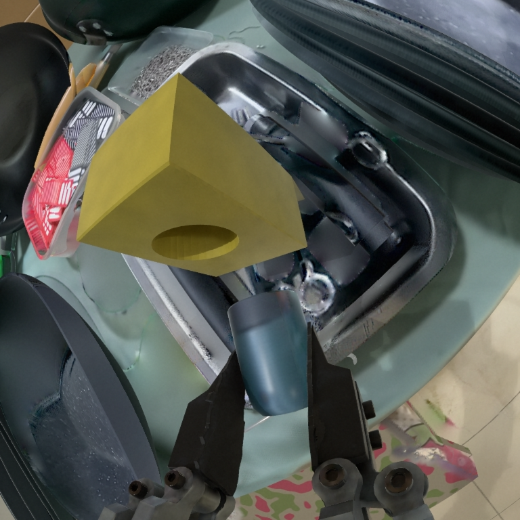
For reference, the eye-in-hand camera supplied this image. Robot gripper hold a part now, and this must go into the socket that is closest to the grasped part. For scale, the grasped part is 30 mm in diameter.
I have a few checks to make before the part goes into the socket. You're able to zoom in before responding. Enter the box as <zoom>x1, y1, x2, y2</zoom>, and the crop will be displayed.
<zoom>110, 140, 410, 440</zoom>
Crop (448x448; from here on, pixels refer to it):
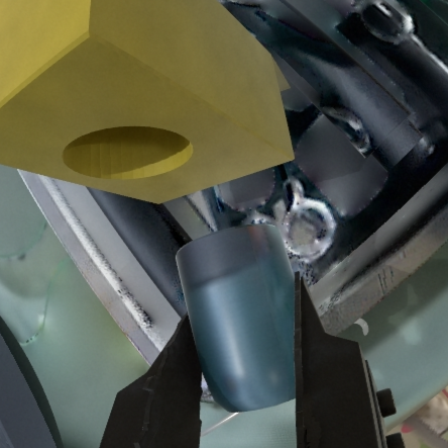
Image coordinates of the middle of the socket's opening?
(127, 156)
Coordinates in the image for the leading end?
(227, 243)
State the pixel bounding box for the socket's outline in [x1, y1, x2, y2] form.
[61, 126, 192, 179]
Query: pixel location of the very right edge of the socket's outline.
(193, 150)
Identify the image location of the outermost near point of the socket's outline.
(116, 126)
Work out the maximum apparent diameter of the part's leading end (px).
108 px
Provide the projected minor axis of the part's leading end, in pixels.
28 px
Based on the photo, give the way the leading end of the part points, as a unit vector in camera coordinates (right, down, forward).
[-0.24, -0.88, 0.41]
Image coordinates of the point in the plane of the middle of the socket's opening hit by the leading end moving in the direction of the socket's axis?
(216, 163)
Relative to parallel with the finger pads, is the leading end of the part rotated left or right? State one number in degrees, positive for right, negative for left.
0
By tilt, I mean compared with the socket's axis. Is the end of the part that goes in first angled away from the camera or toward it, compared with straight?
away
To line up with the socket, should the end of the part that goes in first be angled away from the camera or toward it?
toward
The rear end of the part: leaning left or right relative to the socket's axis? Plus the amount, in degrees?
right, 6 degrees
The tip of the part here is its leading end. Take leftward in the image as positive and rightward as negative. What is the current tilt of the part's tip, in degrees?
6°
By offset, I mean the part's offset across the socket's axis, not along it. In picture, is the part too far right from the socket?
Yes
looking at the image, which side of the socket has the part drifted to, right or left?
right
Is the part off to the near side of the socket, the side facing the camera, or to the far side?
far
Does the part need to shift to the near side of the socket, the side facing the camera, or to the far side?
near
